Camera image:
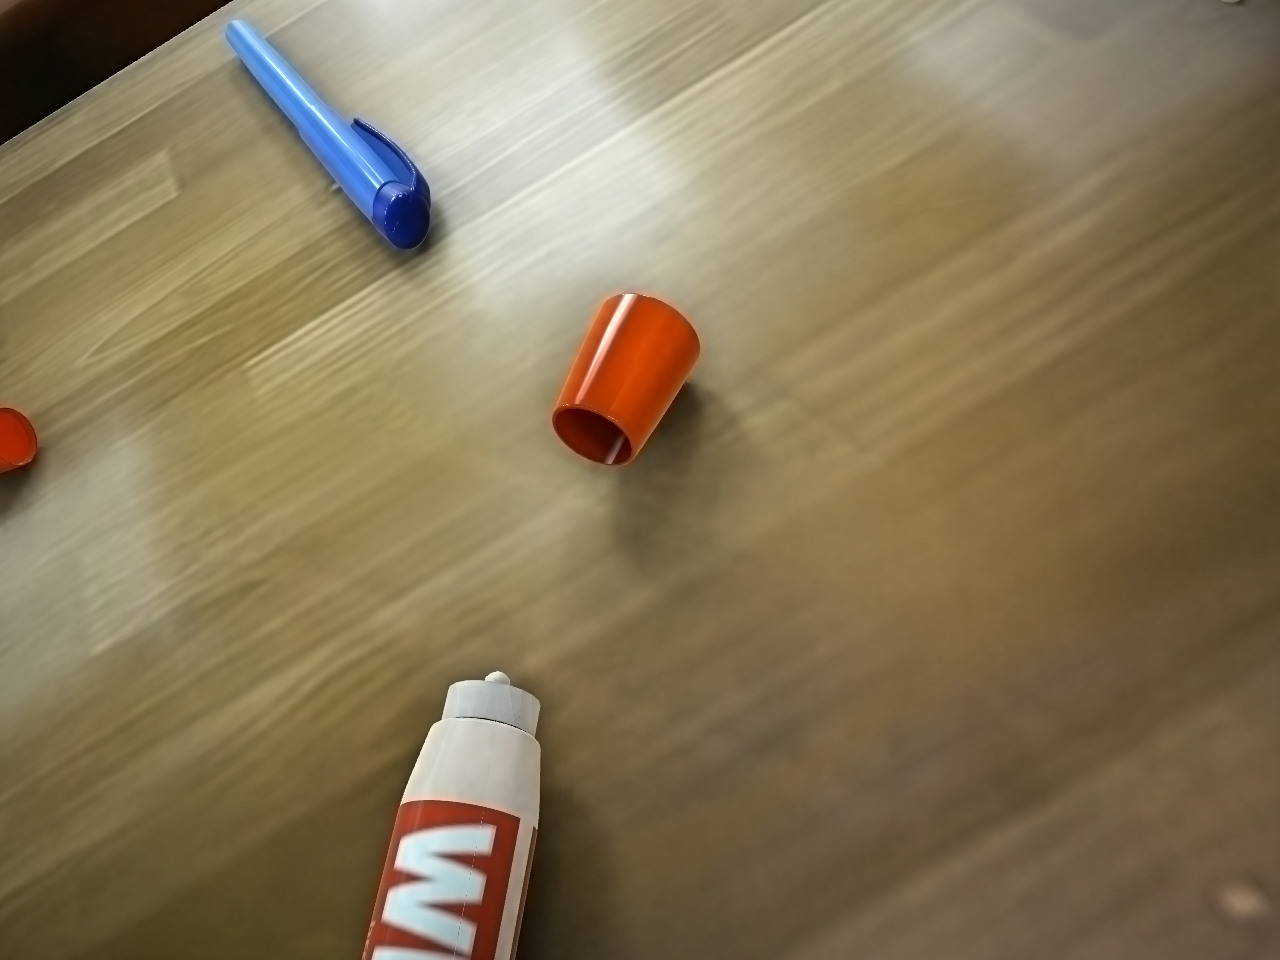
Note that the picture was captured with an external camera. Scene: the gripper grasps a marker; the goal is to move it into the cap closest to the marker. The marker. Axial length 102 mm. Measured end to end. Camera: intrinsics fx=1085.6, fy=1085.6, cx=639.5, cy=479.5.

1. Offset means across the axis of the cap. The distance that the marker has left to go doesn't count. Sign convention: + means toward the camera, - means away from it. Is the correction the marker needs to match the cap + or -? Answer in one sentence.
The correction is +.
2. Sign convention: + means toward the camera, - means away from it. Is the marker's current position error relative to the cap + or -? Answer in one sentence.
The error is -.
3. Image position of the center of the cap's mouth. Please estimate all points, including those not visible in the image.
(593, 436)
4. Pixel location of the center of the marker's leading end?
(499, 672)
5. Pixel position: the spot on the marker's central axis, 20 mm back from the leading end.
(469, 817)
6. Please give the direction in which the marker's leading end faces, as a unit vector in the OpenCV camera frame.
[0.13, -0.84, 0.52]
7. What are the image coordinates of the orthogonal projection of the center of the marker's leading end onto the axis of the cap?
(473, 655)
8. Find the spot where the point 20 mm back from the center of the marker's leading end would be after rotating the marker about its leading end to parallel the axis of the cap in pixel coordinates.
(429, 805)
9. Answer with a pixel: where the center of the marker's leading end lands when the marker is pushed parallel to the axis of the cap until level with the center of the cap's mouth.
(615, 453)
